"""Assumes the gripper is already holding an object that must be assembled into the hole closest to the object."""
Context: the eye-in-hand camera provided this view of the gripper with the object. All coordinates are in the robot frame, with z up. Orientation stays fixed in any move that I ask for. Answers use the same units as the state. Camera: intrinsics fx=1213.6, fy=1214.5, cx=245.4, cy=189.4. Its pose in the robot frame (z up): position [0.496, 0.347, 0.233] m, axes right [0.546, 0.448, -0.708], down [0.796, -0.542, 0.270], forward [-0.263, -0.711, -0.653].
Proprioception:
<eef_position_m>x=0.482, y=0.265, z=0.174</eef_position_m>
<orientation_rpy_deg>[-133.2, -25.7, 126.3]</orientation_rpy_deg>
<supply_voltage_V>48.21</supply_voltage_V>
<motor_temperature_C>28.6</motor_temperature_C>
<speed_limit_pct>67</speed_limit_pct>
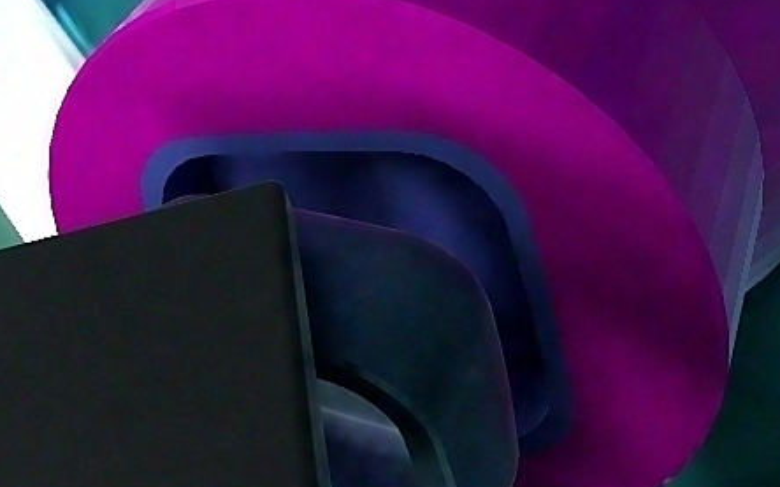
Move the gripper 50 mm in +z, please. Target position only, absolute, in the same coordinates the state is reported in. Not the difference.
x=0.482, y=0.265, z=0.224

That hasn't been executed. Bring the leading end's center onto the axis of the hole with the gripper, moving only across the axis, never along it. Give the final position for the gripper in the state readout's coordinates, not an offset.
x=0.483, y=0.260, z=0.174
